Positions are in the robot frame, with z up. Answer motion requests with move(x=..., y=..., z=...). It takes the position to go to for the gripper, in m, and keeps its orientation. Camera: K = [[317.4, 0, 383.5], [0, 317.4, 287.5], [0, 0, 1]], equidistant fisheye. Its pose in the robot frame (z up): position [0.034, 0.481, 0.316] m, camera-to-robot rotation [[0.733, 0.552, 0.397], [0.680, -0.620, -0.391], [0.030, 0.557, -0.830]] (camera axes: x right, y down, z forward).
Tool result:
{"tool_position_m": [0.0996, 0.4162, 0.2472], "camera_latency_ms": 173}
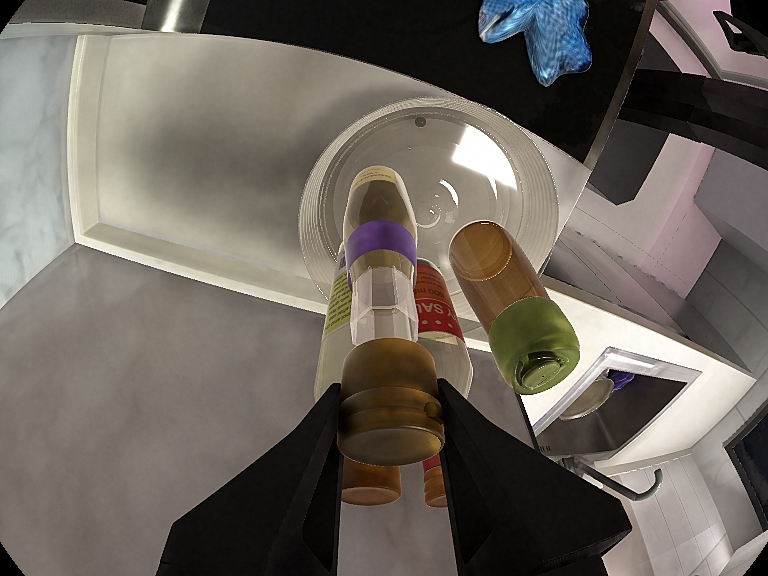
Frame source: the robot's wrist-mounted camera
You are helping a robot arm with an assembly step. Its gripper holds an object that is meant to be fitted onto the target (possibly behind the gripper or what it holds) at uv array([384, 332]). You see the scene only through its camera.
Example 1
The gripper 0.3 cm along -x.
move(x=0.0966, y=0.4162, z=0.2472)

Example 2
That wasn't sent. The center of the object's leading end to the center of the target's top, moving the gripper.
move(x=0.0960, y=0.4186, z=0.2323)
